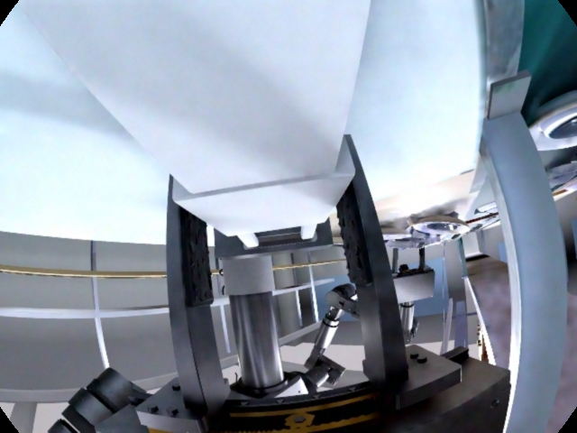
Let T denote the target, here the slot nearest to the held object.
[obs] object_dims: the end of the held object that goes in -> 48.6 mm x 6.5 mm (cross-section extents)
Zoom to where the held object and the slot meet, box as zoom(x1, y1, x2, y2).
zoom(180, 0, 470, 290)
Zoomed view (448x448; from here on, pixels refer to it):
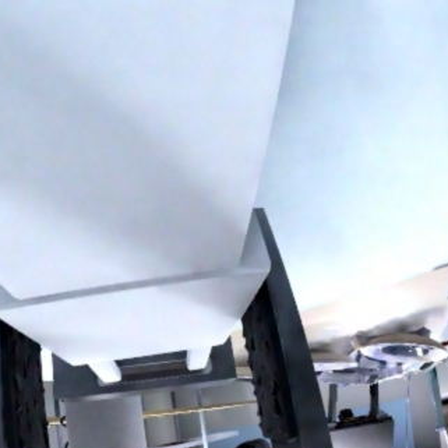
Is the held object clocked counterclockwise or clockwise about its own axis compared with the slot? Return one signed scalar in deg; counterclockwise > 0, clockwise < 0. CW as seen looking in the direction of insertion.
2
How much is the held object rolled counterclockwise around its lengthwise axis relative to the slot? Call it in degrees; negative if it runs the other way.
2
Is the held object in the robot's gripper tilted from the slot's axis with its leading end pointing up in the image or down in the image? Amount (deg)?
down, 5 deg
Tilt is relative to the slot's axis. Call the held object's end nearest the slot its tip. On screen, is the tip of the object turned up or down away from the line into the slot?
down
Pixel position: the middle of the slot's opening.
(154, 371)
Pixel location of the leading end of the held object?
(153, 369)
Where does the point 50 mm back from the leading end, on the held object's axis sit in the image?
(143, 337)
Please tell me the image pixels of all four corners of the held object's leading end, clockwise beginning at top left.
(101, 370), (204, 355), (206, 367), (103, 383)
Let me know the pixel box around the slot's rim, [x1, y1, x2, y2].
[103, 357, 206, 384]
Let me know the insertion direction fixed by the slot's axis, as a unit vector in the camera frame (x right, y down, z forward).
[0.03, 0.23, 0.97]
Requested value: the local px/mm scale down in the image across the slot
2.1
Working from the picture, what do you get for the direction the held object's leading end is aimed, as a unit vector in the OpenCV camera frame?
[0.04, 0.31, 0.95]
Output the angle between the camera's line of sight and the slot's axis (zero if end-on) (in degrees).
8 deg
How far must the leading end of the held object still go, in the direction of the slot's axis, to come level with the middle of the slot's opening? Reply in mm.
Hard to tell from nearly end-on: roughly 0 to 11 mm. A side view would help.
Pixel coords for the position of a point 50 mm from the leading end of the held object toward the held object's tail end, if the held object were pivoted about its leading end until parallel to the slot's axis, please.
(144, 348)
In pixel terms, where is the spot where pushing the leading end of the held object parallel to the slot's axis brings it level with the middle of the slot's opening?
(154, 371)
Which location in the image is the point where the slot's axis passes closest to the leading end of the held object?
(153, 369)
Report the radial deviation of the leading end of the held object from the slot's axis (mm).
0 mm
